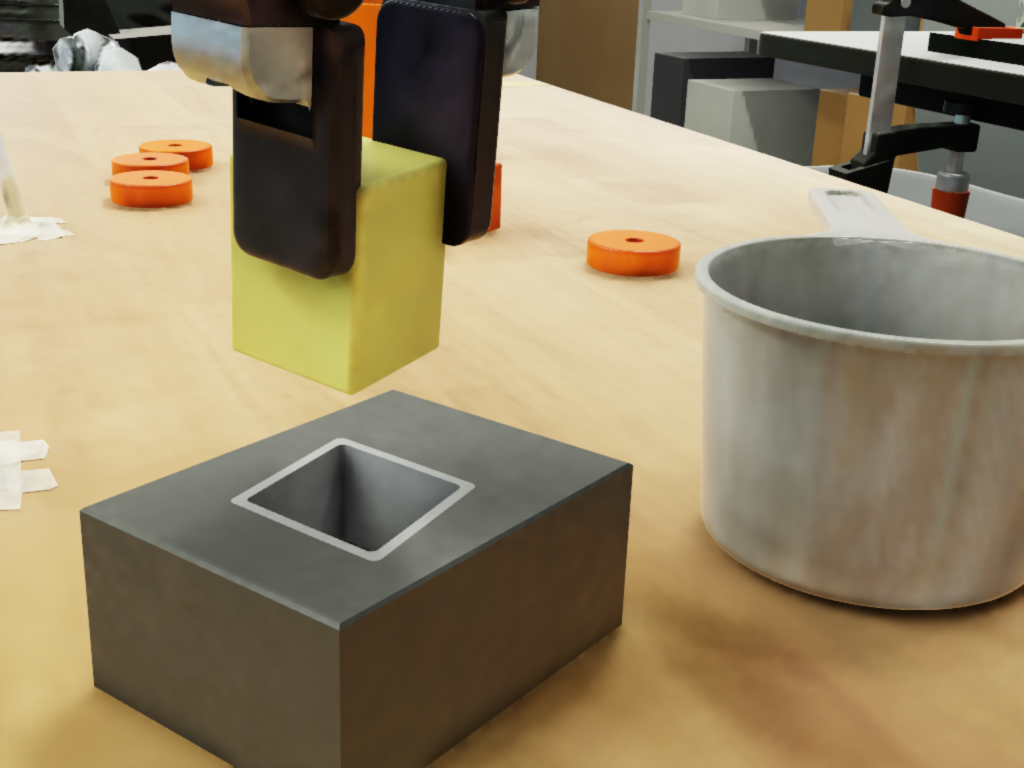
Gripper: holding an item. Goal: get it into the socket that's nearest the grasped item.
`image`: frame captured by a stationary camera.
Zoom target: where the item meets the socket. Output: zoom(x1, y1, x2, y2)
zoom(80, 220, 540, 680)
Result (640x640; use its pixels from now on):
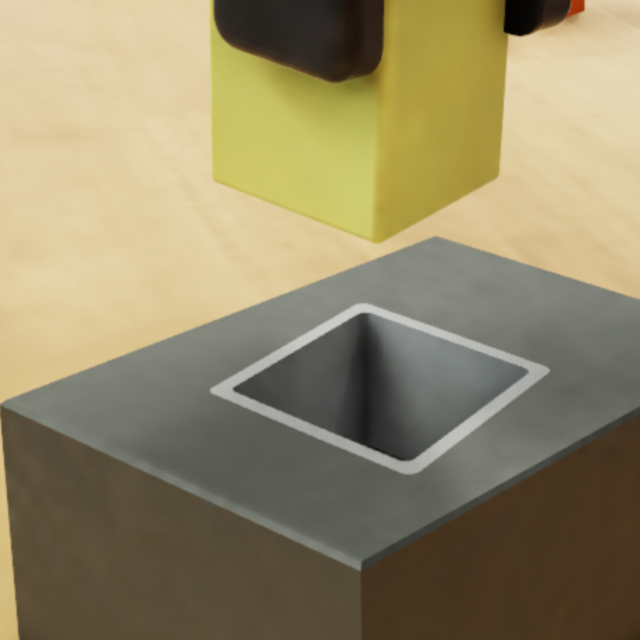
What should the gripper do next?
Swing the item's tail end 2° further from the camera, pivoting on its lower end. Shift the item 2.9 mm to the right and 2.8 mm nearer to the camera. Then guide it straight in.
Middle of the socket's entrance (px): (383, 380)
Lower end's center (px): (358, 181)
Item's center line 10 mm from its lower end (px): (360, 104)
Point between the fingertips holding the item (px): (399, 36)
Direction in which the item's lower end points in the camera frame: [-0.07, 0.93, 0.37]
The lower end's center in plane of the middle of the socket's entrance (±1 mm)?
No
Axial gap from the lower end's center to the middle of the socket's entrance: 25.5 mm
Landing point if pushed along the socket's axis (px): (360, 371)
